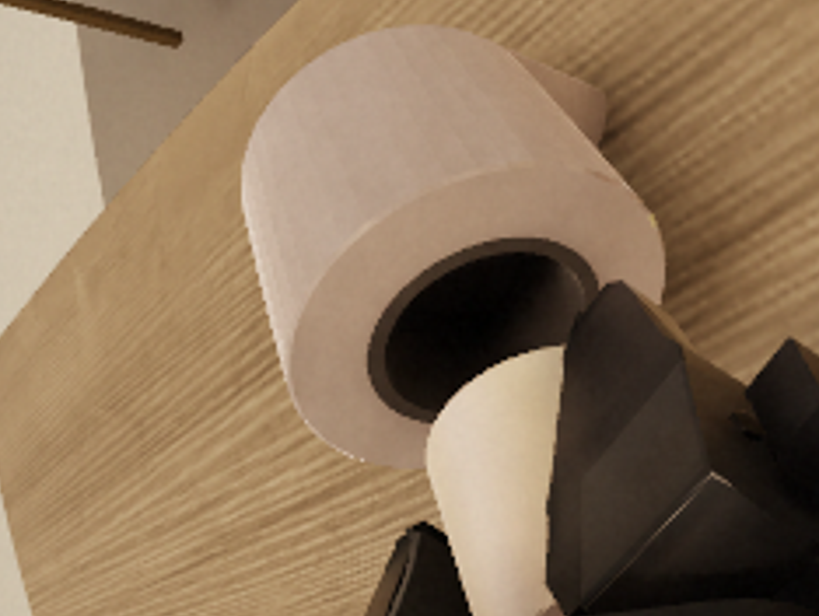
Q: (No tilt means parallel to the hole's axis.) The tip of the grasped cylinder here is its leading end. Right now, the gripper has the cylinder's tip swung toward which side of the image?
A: Right
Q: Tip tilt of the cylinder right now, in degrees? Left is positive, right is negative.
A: -3°
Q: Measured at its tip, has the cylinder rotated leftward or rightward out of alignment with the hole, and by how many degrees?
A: Rightward, 3°
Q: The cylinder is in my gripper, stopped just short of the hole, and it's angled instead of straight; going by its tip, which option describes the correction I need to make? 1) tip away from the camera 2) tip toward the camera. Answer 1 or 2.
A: 2
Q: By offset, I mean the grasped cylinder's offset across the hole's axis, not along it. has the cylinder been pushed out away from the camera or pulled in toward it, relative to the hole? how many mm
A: pulled in toward the camera, 2.4 mm
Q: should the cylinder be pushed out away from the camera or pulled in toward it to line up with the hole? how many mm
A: pushed out away from the camera, 2.4 mm
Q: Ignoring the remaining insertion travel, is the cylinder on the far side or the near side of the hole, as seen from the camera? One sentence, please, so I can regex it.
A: It is on the near side.
